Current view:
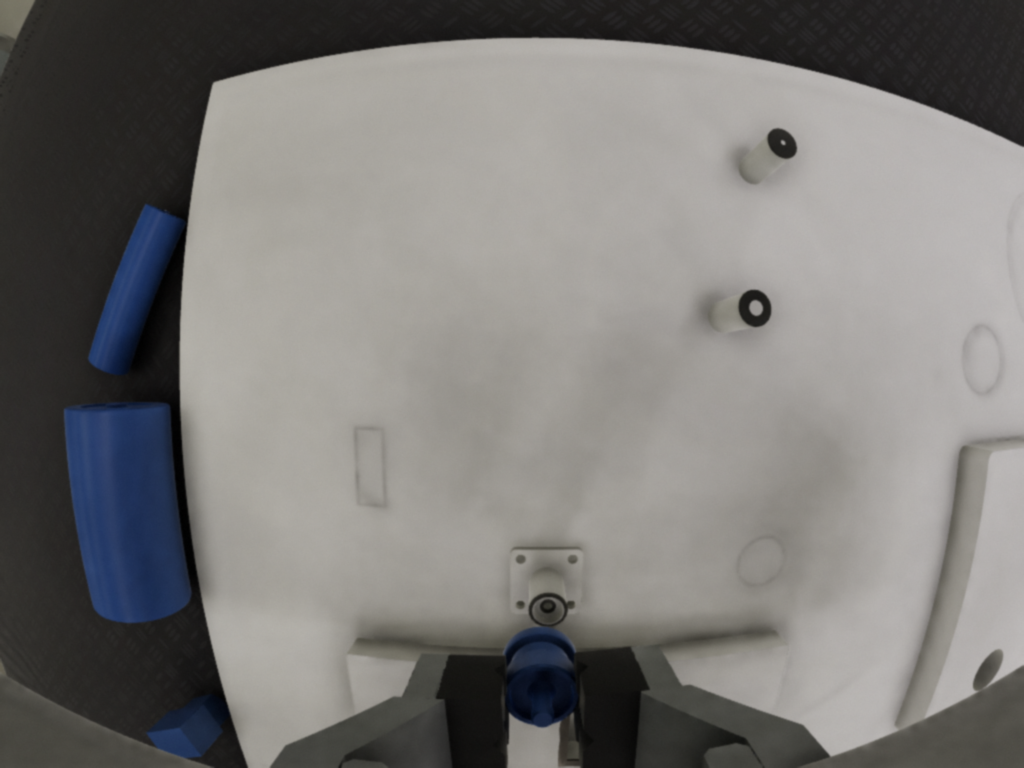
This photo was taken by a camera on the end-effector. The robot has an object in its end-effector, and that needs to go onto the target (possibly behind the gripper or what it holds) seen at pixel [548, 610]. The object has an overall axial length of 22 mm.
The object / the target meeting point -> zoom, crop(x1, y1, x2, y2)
crop(450, 548, 670, 768)
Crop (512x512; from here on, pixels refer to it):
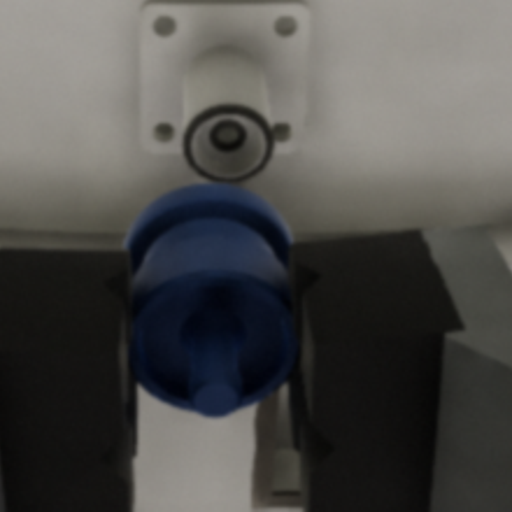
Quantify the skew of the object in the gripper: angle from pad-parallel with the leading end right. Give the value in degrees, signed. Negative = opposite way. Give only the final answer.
0
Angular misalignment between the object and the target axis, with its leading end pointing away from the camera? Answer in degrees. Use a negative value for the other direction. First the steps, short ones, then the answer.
If it were straight, the object would be seen about 33° from end-on
It's seen about 29° from end-on
Its rear end leans 33 - 29 = 4° closer to the camera, so its leading end points farther from the camera
Answer: 4
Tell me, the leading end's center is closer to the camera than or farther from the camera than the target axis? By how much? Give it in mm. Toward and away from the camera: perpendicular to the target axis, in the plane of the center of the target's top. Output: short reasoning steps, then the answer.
Leading end at (208,254), target at (228,146)
Gap along the axis ≈ 10.3 mm
Pushed straight on, it lands at (206,196)
Its miss has a component of 49.0 px farther from the camera
Scale that way ≈ 9.17 px/mm
Offset = 49.0 / 9.17 = 5.3 mm
Answer: farther, 5.3 mm
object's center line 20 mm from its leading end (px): (215,382)
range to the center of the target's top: 11.0 cm
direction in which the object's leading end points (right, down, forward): [0.03, 0.05, 1.00]
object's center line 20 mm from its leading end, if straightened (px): (211,399)
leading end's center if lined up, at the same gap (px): (232,201)
